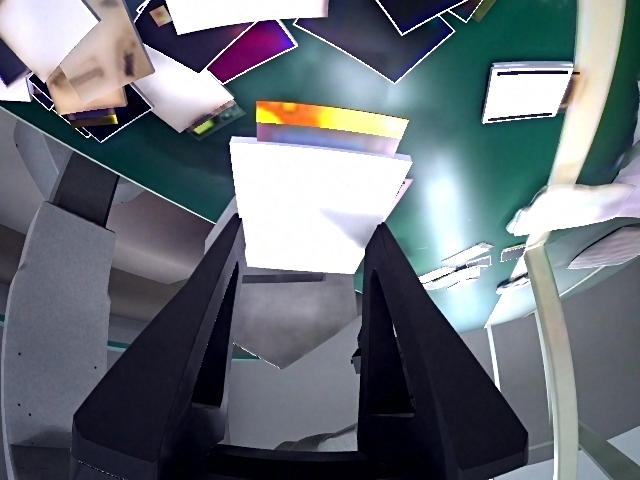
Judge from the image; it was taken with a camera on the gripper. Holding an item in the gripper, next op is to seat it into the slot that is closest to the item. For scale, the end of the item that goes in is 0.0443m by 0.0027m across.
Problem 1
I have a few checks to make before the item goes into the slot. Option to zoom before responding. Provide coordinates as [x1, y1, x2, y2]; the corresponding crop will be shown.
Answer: [160, 30, 450, 320]
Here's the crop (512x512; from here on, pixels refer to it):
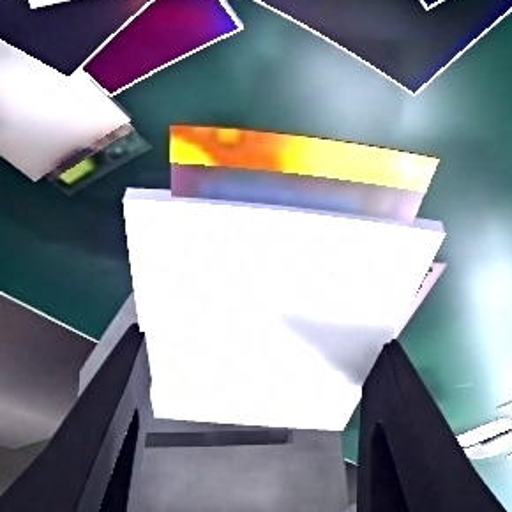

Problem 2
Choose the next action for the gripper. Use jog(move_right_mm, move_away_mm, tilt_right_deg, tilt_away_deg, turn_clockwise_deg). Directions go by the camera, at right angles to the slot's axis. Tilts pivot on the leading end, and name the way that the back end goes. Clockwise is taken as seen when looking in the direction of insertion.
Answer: jog(-9.5, 0.6, 0, -7, -6)

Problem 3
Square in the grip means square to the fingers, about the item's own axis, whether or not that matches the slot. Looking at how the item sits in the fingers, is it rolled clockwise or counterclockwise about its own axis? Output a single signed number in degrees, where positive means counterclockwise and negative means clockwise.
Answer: 1
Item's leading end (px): (249, 420)
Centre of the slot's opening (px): (208, 439)
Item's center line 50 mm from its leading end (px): (278, 273)
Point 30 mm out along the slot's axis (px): (209, 396)
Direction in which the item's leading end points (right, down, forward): [-0.14, 0.52, 0.84]
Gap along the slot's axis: 20.5 mm
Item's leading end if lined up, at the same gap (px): (209, 412)
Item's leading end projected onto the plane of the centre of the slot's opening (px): (243, 445)
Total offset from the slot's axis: 9.5 mm
